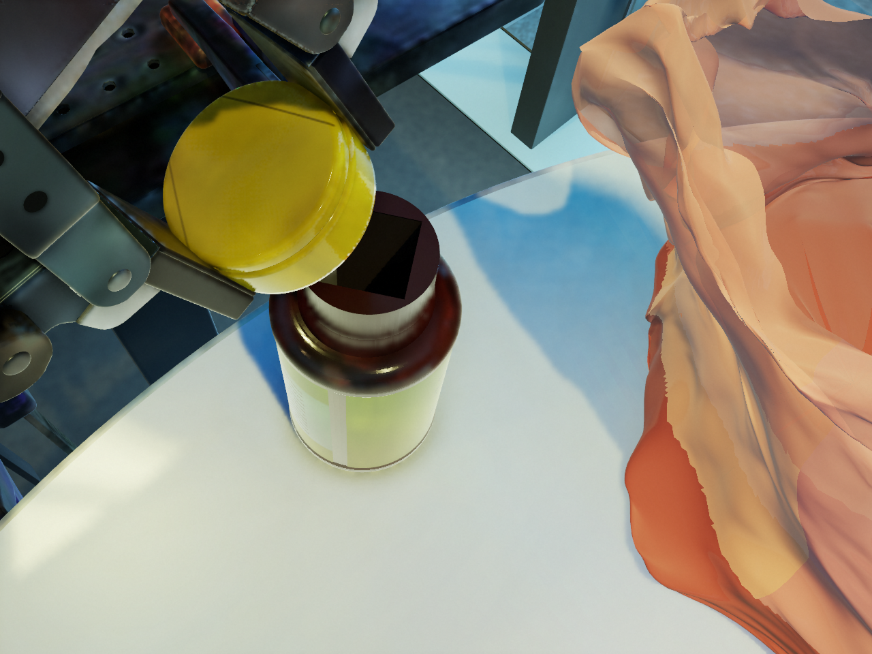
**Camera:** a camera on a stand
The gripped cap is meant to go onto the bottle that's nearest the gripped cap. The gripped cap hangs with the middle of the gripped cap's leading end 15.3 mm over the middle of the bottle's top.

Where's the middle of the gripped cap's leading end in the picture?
(287, 203)
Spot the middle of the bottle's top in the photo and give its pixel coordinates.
(368, 250)
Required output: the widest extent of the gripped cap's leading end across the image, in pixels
191
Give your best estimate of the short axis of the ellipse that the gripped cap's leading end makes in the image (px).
152
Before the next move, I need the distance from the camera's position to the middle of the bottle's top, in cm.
18.5 cm
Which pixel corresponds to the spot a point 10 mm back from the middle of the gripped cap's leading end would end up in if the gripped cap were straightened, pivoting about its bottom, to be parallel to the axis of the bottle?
(284, 175)
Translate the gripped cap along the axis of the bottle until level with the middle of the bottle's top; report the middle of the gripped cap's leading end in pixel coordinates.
(292, 241)
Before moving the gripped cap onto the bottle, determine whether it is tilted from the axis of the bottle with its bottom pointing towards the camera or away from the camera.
Away
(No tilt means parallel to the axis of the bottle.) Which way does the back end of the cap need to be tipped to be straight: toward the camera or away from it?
The back end needs to be tipped away from the camera.
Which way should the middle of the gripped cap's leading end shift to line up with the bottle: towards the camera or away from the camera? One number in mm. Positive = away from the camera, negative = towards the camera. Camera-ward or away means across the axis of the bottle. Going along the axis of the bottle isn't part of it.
-3
